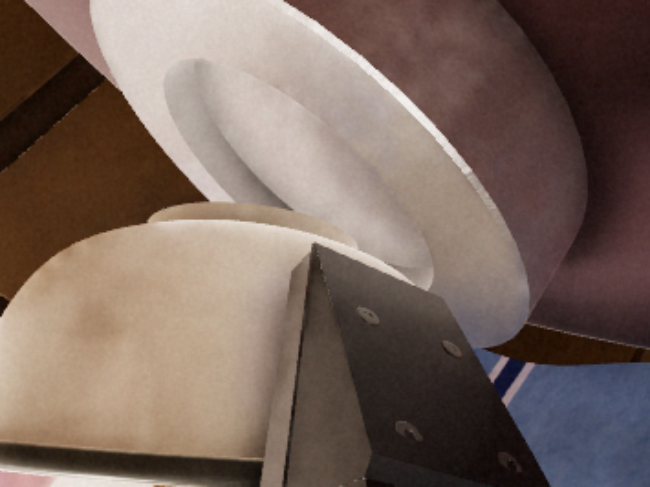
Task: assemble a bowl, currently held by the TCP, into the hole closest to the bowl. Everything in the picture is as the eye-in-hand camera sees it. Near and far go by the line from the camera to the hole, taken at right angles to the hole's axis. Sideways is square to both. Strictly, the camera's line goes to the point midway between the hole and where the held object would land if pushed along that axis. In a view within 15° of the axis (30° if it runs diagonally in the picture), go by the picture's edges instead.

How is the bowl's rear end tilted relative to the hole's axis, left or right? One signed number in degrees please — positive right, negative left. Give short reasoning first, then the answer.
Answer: Leading end at [255, 243]
50 mm back along its center line: [226, 460]
If it were straight, that would be at [108, 415]
The difference has a component of 118.5 px right
At about 4.6 px/mm, that's 118.5 / 4.6 = 25.8 mm
Its rear end leans asin(25.8 / 50) = 31° that way, so its leading end points left
=> +31
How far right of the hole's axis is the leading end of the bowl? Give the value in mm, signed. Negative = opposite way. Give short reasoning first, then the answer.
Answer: Leading end at [255, 243], hole at [292, 195]
Gap along the axis ≈ 15.4 mm
Pushed straight in, it lands at [293, 198]
Its miss has a component of 2.3 px right
Scale that way ≈ 3.94 px/mm
Offset = 2.3 / 3.94 = 0.6 mm
=> +0.6
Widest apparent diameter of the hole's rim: 341 px
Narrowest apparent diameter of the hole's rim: 120 px
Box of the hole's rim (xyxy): [163, 59, 433, 298]
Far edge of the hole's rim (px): [264, 228]
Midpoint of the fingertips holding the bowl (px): [351, 312]
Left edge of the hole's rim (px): [163, 85]
